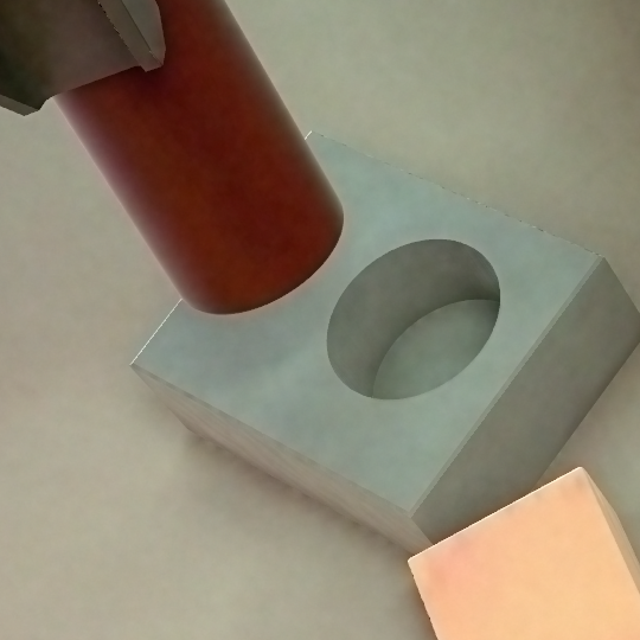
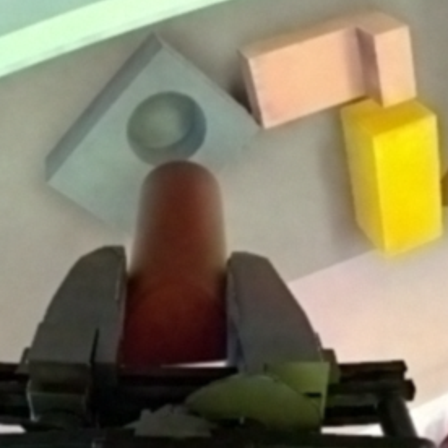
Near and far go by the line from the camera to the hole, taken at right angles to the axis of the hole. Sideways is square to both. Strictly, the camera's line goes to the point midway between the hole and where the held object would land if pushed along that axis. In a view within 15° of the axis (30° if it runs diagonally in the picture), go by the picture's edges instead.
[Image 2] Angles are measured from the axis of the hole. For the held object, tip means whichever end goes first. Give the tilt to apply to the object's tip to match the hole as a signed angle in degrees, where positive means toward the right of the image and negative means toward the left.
-12°
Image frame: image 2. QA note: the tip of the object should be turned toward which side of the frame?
Left
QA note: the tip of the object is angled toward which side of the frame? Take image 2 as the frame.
Right
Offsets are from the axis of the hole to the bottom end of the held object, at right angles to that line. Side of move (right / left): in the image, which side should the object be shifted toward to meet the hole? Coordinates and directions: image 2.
Right
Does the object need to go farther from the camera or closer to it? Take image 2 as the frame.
Closer to the camera, by 12.0 mm.
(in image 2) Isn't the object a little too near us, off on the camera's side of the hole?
No
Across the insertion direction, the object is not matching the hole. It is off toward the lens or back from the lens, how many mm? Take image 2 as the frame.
Back from the lens, 12.0 mm.
